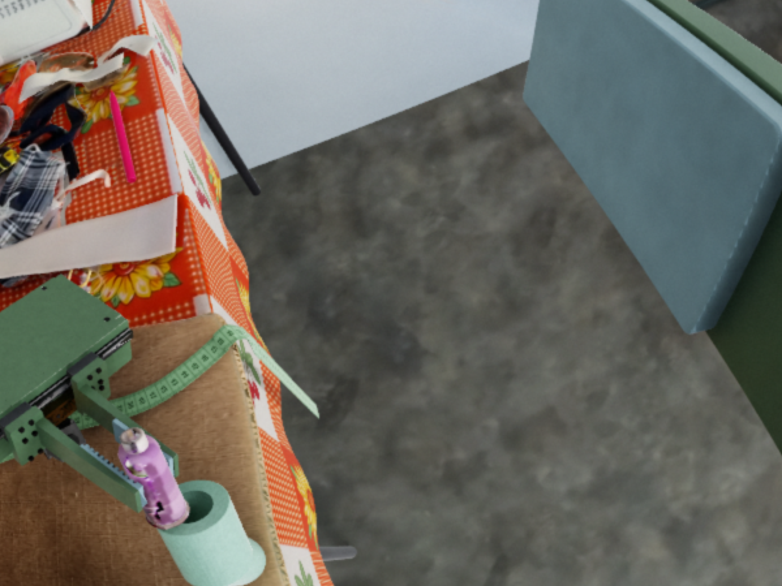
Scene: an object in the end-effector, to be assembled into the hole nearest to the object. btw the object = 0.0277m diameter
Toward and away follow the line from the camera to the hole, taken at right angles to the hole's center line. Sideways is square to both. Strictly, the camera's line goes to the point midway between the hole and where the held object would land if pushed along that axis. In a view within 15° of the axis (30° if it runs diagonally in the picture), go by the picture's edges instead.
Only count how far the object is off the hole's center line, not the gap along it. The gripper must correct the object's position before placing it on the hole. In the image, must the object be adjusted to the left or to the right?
To the right
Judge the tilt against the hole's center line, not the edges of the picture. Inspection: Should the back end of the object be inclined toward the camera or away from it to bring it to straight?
The back end should be inclined 2° away from the camera.
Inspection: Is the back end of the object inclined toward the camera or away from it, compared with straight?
The back end is inclined 2° toward the camera.
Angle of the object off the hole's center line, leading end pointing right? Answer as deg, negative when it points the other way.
-2
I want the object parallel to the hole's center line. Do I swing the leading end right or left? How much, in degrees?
right, 2°
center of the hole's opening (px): (190, 506)
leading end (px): (168, 513)
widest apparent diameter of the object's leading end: 45 px
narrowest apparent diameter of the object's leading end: 31 px
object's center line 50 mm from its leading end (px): (144, 458)
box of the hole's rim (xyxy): [168, 490, 213, 523]
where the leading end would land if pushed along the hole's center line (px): (168, 514)
